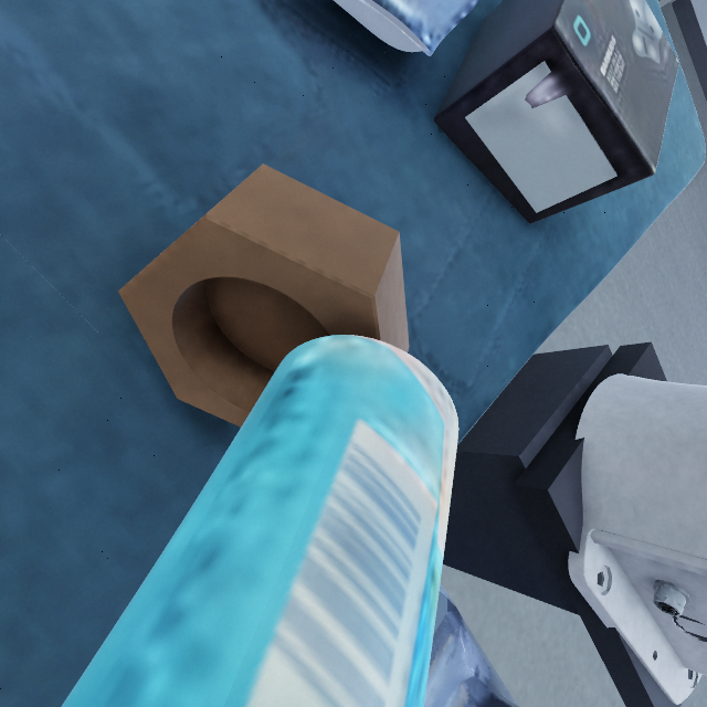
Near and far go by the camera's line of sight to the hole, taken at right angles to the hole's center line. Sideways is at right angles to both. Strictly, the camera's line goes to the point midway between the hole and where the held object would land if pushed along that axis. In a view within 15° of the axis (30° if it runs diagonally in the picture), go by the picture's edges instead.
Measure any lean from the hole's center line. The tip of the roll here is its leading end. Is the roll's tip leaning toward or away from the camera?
It's leaning away from the camera.
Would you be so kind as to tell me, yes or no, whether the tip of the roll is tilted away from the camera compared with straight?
Yes
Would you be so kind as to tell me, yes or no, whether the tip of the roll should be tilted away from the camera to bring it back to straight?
No
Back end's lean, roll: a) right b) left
b
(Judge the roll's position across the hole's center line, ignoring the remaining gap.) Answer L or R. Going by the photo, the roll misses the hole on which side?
R
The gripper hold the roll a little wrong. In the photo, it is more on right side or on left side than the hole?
Right side
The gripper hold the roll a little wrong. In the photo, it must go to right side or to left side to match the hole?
Left side
